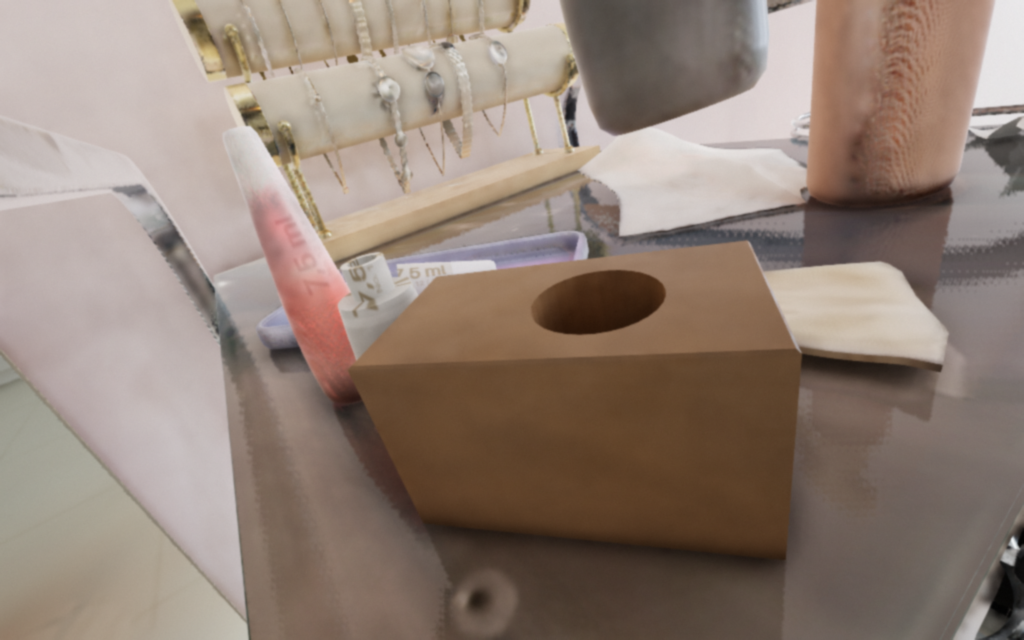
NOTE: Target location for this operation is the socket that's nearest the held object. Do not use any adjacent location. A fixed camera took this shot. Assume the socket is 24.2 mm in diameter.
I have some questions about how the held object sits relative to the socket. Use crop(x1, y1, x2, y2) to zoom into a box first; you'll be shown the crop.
crop(394, 0, 1024, 630)
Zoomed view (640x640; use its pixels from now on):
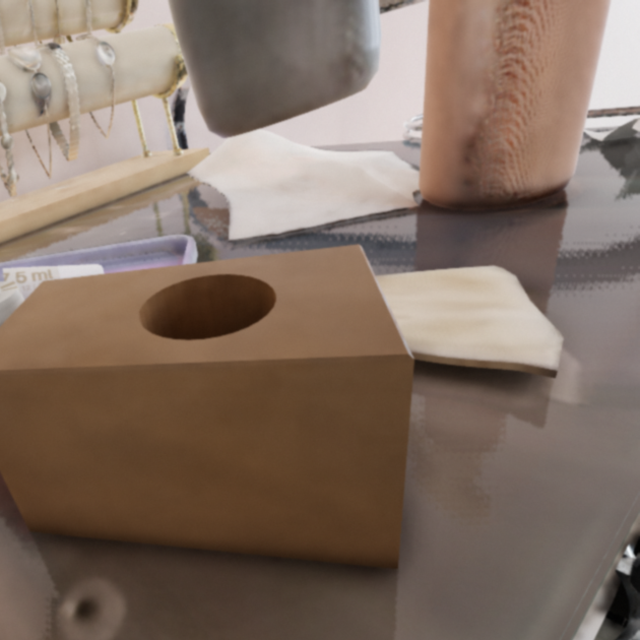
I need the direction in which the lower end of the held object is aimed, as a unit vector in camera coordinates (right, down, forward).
[0.33, 0.87, 0.35]
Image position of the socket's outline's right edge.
(276, 294)
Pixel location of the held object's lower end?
(289, 114)
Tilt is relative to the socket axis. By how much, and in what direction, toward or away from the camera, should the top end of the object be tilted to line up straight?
4° toward the camera
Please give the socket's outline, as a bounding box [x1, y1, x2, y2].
[139, 274, 276, 340]
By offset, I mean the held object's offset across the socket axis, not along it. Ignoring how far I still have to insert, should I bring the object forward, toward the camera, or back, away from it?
I should bring it back.
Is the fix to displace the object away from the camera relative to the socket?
Yes
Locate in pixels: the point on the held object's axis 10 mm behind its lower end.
(273, 31)
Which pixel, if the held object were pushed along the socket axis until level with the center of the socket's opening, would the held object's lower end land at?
(300, 302)
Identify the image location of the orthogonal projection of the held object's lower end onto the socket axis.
(177, 136)
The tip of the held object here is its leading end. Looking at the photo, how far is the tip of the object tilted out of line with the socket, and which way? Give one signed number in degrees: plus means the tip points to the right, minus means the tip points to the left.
7°
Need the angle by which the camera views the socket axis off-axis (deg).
63°
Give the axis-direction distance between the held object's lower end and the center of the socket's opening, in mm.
28.4 mm
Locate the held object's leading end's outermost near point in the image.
(300, 117)
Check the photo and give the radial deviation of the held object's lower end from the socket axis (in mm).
16.0 mm
